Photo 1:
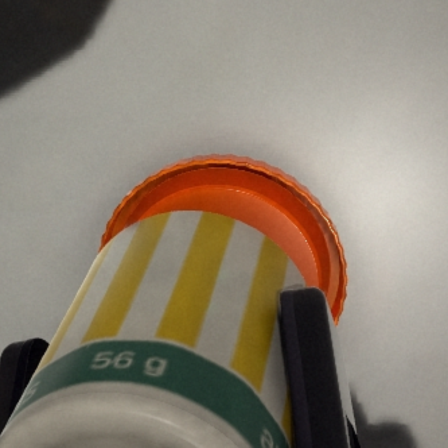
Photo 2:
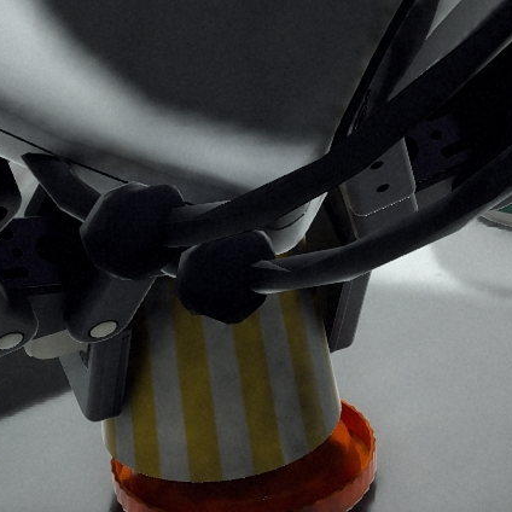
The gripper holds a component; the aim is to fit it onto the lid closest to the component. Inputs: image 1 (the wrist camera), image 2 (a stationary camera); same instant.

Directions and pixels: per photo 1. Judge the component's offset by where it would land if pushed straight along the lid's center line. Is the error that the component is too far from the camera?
Yes

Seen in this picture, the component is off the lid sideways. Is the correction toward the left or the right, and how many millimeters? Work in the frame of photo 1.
Toward the right, 2.7 mm

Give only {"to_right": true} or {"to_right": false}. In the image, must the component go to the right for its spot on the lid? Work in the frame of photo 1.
{"to_right": true}

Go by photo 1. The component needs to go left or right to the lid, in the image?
Right

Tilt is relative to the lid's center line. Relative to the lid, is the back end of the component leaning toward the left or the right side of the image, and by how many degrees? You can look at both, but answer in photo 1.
Toward the left side, 2 degrees

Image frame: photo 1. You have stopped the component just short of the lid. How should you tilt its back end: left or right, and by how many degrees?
Right, 2°
